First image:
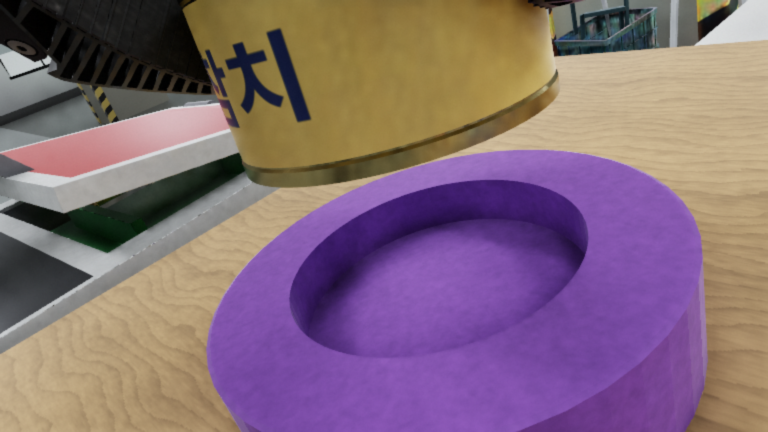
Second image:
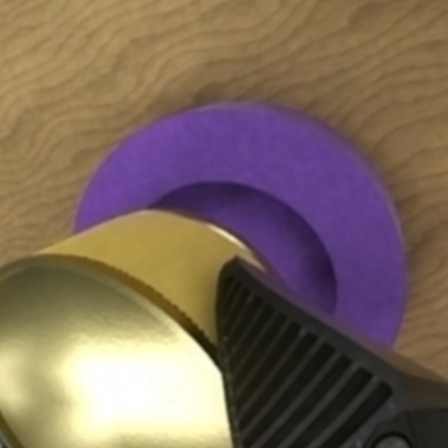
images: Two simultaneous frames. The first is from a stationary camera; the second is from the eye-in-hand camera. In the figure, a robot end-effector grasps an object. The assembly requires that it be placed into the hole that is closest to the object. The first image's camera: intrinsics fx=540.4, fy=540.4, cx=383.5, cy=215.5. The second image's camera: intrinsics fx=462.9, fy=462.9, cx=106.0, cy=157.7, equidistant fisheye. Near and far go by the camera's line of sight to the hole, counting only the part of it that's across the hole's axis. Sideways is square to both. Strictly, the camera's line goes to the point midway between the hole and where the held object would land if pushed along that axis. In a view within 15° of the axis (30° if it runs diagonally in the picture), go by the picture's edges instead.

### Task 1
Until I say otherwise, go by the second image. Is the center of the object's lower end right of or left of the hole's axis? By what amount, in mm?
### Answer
Left, 3.7 mm

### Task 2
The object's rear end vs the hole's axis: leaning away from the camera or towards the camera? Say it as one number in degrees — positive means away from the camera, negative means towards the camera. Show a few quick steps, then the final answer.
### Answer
Leading end at (171, 338)
30 mm back along its center line: (109, 396)
If it were straight, that would be at (116, 403)
The difference has a component of 0.7 px towards the camera
At about 2.72 px/mm, that's 0.7 / 2.72 = 0.3 mm
Its rear end leans asin(0.3 / 30) = 1° that way, so its leading end points away from the camera
Answer: -1

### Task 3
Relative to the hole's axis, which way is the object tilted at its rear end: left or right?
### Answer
Left
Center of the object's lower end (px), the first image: (397, 121)
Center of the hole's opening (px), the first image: (430, 250)
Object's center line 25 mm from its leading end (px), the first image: (367, 13)
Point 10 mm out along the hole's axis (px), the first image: (420, 217)
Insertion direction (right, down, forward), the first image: [0.29, 0.85, 0.43]
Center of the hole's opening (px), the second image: (221, 293)
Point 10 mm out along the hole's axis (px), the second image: (211, 307)
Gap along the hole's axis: 34.5 mm
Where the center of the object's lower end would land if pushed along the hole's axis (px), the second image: (213, 285)
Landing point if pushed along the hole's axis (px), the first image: (434, 242)
